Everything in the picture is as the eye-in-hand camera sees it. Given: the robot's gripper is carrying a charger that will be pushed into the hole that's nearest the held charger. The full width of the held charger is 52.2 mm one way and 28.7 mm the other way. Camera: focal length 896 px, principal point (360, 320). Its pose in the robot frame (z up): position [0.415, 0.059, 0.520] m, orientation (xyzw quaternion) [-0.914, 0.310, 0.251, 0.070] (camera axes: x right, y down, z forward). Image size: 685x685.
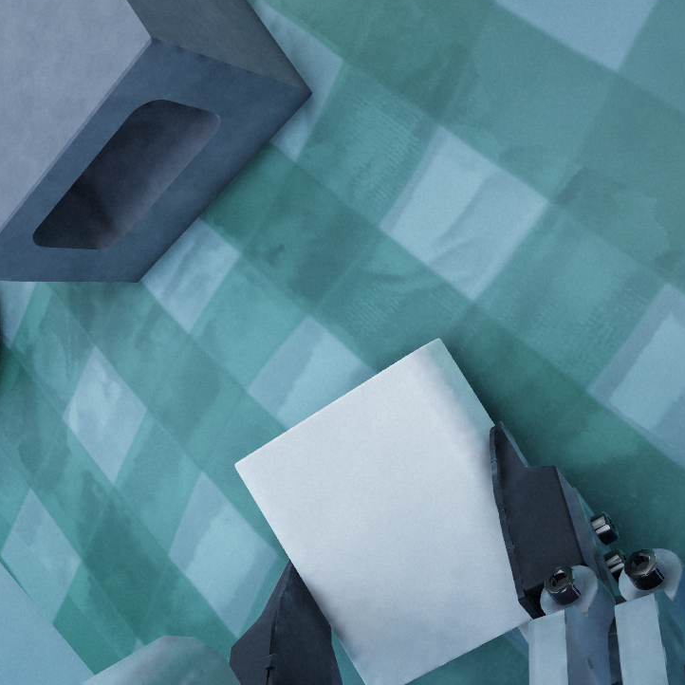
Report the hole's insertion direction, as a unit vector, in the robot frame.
[0.00, 1.00, 0.00]
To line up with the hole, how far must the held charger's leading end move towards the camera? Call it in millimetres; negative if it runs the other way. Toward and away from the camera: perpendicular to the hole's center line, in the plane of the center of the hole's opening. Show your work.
Leading end at (337, 399), hole at (127, 180)
Gap along the axis ≈ 77.0 mm
Pushed straight in, it lands at (178, 149)
Its miss has a component of 1.3 px towards the camera
Scale that way ≈ 2.15 px/mm
Offset = 1.3 / 2.15 = 0.6 mm
So: -0.6
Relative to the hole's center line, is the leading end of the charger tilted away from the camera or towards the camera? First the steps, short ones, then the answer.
If it were straight, the charger would be seen about 77° from end-on
It's seen about 89° from end-on
Its rear end leans 89 - 77 = 12° away from the camera, so its leading end points towards the camera
So: Towards
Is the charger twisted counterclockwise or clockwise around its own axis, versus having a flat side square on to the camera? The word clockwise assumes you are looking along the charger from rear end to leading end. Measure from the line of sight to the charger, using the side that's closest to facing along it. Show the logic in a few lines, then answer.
Across its leading end, its midline runs from (249, 455) to (432, 340)
Square to the camera, that would run from (239, 460) to (434, 340)
So it's rolled about 19° counterclockwise
So: Counterclockwise
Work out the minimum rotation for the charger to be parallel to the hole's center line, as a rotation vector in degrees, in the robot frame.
[-10, 0, 7]
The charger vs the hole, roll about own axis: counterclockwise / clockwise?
Clockwise
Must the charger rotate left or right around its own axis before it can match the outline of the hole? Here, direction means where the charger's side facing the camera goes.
Left
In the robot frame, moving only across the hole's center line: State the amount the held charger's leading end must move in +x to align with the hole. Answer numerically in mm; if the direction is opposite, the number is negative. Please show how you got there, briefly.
Move right ≈ -15.1 mm, along [0.85, 0.00, -0.53]
Move away from the camera ≈ 0.6 mm, along [-0.53, 0.00, -0.85]
x: -15.1 × 0.85 + 0.6 × -0.53 = -13.2 mm
So: -13.2
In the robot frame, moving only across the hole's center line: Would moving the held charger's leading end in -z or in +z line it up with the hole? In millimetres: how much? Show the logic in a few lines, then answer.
Move right ≈ -15.1 mm, along [0.85, 0.00, -0.53]
Move away from the camera ≈ 0.6 mm, along [-0.53, 0.00, -0.85]
z: -15.1 × -0.53 + 0.6 × -0.85 = 7.5 mm
So: 7.5 mm +z
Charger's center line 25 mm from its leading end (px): (395, 493)
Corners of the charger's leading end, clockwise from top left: (224, 469), (419, 346), (443, 334), (270, 443)
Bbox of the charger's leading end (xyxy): [224, 334, 443, 469]
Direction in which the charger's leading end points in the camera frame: [-0.53, -0.85, 0.08]
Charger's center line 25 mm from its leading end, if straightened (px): (397, 492)
